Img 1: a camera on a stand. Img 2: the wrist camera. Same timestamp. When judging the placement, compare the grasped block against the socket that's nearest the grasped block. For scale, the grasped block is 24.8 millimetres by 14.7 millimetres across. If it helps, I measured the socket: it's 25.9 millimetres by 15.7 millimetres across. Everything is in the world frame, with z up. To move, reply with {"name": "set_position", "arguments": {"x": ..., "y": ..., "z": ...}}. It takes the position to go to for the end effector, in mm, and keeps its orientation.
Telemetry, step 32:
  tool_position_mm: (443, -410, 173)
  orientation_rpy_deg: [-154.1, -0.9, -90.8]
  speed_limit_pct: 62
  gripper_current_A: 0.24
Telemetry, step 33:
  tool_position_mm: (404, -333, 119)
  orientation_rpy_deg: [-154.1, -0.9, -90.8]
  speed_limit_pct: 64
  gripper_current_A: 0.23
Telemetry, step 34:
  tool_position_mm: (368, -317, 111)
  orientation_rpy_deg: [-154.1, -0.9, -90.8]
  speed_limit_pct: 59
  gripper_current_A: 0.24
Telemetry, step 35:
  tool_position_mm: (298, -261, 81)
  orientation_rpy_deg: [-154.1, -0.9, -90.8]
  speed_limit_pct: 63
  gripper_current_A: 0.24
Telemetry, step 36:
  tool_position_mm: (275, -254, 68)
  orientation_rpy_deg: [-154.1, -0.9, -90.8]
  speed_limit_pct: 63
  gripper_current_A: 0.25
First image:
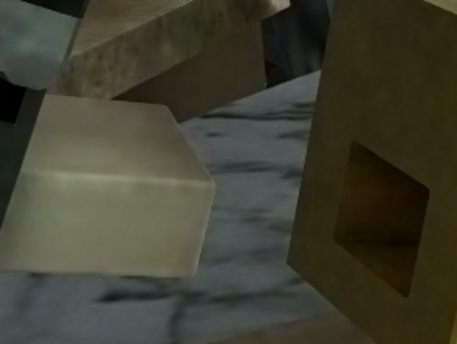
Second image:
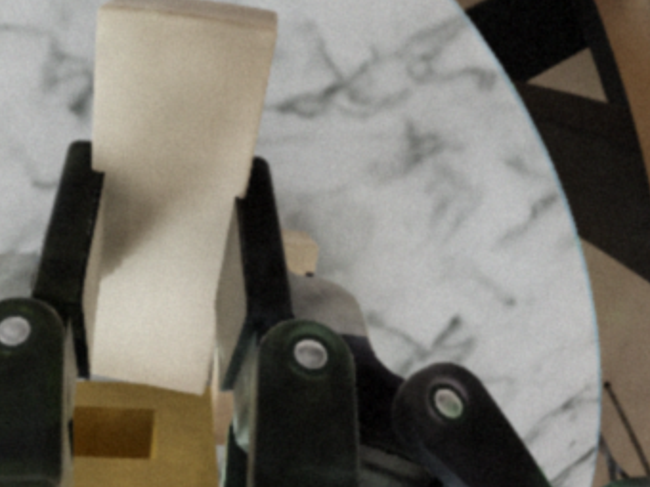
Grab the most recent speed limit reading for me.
63%
